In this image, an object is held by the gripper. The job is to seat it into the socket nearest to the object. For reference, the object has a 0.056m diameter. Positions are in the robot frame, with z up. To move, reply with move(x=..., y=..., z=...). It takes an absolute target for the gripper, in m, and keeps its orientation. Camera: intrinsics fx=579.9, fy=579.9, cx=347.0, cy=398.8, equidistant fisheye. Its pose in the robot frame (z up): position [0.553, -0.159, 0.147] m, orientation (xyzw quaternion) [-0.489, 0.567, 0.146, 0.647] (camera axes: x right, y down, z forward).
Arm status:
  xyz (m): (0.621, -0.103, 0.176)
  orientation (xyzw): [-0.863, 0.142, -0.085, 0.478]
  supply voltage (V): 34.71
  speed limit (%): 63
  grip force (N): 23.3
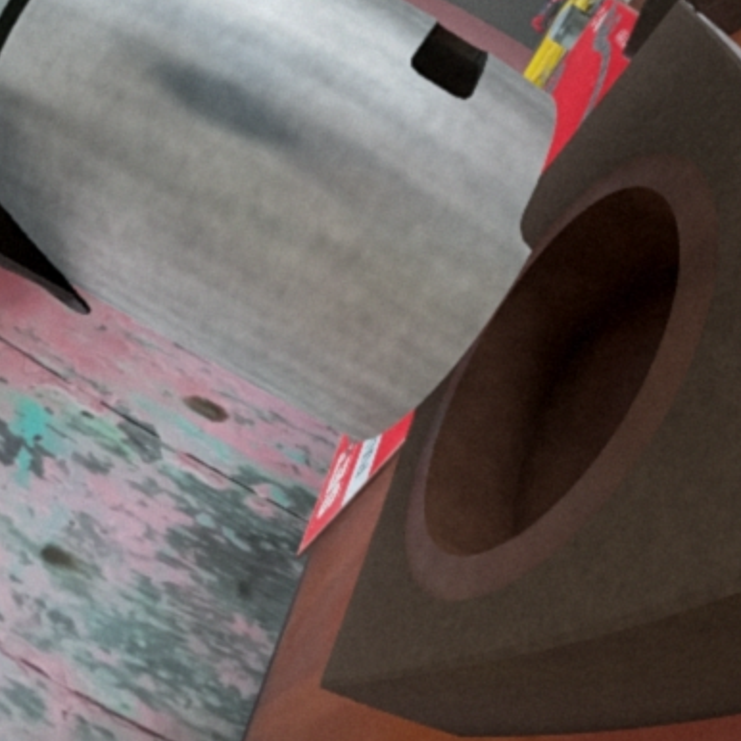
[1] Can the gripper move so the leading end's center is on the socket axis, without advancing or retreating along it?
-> move(x=0.612, y=-0.104, z=0.176)

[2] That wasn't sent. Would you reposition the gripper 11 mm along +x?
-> move(x=0.632, y=-0.103, z=0.176)
